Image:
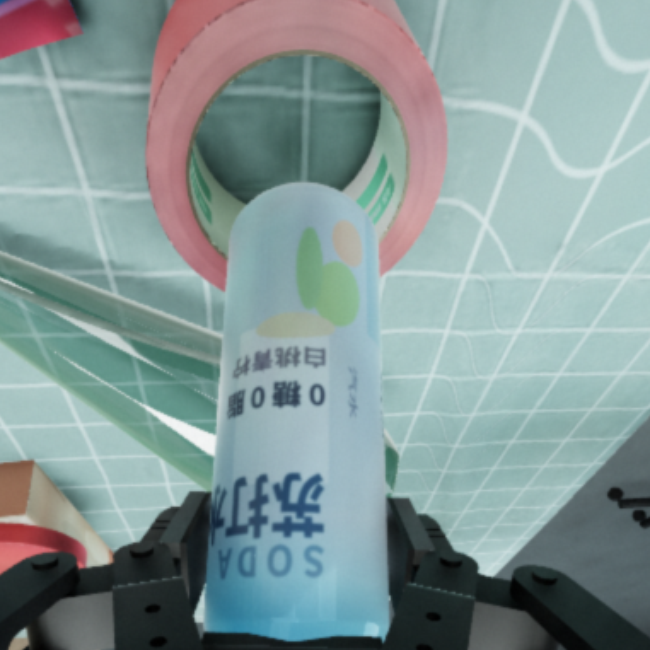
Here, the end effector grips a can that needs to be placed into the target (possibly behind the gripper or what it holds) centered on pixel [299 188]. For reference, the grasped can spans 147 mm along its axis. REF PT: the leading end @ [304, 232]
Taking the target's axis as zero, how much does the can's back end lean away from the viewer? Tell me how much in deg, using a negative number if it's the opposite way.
+13
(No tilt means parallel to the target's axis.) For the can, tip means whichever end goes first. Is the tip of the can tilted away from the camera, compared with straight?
No
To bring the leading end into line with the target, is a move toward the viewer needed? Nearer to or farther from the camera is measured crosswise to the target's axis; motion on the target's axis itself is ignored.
Yes
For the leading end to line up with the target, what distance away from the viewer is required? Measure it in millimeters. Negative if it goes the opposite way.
-10.3
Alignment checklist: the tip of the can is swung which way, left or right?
right
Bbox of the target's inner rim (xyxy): [190, 56, 406, 281]
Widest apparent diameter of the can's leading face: 126 px
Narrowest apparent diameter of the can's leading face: 96 px
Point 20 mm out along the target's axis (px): [306, 223]
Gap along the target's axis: 8.7 mm
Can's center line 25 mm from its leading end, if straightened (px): [312, 278]
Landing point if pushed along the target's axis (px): [301, 217]
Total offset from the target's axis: 10.3 mm
